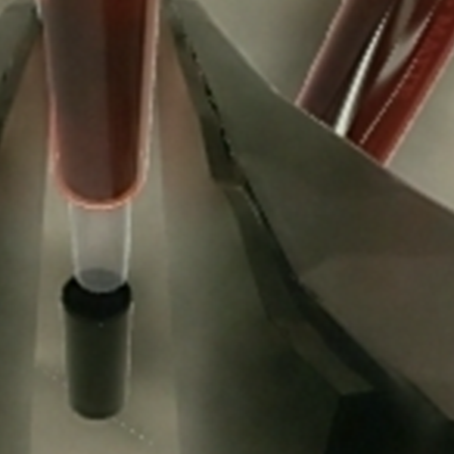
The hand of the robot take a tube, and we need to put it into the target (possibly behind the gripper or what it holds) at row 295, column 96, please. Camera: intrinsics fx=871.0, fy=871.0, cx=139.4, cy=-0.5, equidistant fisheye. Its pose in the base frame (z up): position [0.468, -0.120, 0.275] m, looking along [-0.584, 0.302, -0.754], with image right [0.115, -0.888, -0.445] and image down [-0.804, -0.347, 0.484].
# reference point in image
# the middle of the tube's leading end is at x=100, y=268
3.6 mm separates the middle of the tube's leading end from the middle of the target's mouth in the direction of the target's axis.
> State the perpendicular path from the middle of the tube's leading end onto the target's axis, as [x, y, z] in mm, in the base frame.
[0.1, -1.0, 3.7]
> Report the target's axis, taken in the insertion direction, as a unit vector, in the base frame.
[-1.00, -0.09, 0.00]
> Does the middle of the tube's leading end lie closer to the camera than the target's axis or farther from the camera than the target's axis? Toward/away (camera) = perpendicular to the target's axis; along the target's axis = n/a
farther
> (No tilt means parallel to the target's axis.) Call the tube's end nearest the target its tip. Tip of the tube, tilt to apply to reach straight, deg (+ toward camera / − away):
13°
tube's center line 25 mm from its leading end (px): x=100, y=203
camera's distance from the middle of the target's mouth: 16.9 cm
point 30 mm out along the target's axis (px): x=96, y=187
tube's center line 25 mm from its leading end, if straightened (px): x=101, y=177
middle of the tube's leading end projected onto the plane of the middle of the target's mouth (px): x=100, y=279
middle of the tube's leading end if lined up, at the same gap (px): x=96, y=283
